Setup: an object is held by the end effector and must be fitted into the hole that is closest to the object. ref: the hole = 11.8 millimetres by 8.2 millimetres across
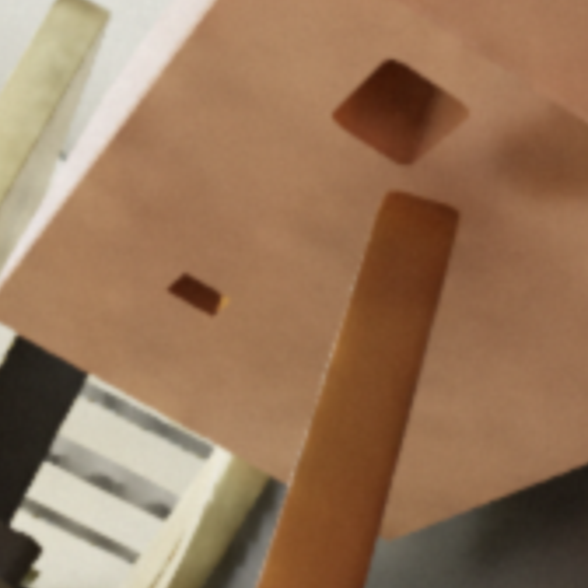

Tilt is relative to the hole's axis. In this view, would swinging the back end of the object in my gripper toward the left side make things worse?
No

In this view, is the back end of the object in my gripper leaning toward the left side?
No

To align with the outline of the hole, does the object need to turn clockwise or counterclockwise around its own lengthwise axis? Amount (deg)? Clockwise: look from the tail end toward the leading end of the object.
22.8° clockwise

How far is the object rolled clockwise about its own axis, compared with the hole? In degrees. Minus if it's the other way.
-22.8

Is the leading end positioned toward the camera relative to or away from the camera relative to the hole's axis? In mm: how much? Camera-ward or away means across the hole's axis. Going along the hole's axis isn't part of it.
7 mm away

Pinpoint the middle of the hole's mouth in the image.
(398, 114)

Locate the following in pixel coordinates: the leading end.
(420, 214)

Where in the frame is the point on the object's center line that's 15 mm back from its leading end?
(376, 377)

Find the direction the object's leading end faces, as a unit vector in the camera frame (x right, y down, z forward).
[0.26, -0.79, 0.56]

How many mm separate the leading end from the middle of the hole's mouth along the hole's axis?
4 mm

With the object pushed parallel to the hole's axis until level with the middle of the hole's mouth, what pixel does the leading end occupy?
(434, 179)

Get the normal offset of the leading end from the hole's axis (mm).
8
